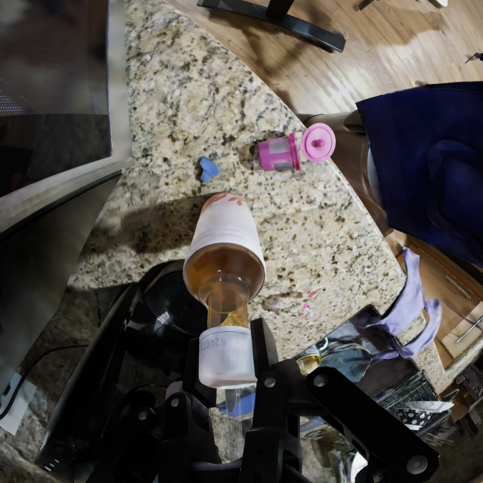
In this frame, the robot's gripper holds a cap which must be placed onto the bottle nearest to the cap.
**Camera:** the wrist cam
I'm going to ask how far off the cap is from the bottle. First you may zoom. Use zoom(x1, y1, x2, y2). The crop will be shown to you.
zoom(150, 260, 300, 410)
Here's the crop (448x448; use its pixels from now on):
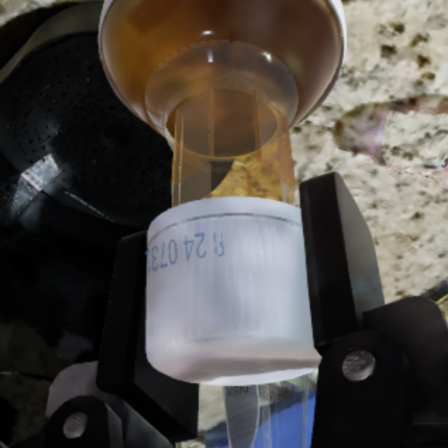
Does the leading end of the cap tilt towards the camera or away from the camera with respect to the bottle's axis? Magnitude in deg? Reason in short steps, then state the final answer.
If it were straight, the cap would be seen about 48° from end-on
It's seen about 64° from end-on
Its tail end leans 64 - 48 = 16° away from the camera, so its leading end points towards the camera
Answer: towards, 16 degrees
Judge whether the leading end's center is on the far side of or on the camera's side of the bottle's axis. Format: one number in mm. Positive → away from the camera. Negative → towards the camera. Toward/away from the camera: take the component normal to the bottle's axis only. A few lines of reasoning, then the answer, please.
Leading end at (233, 236), bottle at (232, 201)
Gap along the axis ≈ 13.7 mm
Pushed straight on, it lands at (232, 183)
Its miss has a component of 17.6 px towards the camera
Scale that way ≈ 3.58 px/mm
Offset = 17.6 / 3.58 = 4.9 mm
Answer: -4.9
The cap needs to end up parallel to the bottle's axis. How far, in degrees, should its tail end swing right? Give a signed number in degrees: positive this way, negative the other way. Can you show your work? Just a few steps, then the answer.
Leading end at (233, 236)
20 mm back along its center line: (238, 340)
If it were straight, that would be at (235, 326)
The difference has a component of 2.4 px right
At about 6.2 px/mm, that's 2.4 / 6.2 = 0.4 mm
Its tail end leans asin(0.4 / 20) = 1° that way, so its leading end points left
Answer: -1
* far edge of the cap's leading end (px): (233, 270)
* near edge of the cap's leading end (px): (232, 194)
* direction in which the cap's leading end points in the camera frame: [-0.07, -0.65, 0.75]
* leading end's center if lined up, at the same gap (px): (233, 253)
